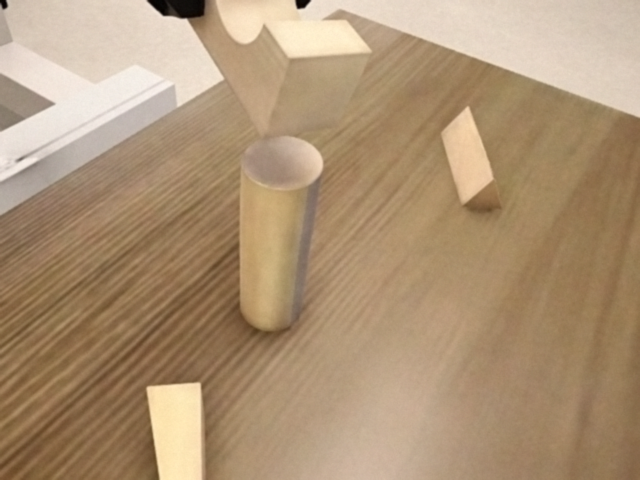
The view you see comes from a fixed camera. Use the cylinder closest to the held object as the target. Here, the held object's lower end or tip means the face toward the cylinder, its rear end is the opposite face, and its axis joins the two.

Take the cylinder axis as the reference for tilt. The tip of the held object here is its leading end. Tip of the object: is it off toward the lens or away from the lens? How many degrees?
Away from the lens, 6°

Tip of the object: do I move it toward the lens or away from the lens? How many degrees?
Toward the lens, 6°

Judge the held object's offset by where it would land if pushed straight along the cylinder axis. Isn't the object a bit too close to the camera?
No

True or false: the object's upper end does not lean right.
false

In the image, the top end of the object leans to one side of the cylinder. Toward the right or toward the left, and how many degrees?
Toward the right, 12°
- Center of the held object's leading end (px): (258, 68)
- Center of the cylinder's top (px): (282, 159)
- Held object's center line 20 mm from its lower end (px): (273, 15)
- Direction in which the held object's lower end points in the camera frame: [-0.32, 0.57, 0.76]
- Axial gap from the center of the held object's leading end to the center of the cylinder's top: 26.2 mm
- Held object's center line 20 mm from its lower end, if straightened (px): (260, 9)
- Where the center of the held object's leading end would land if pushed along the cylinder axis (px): (257, 132)
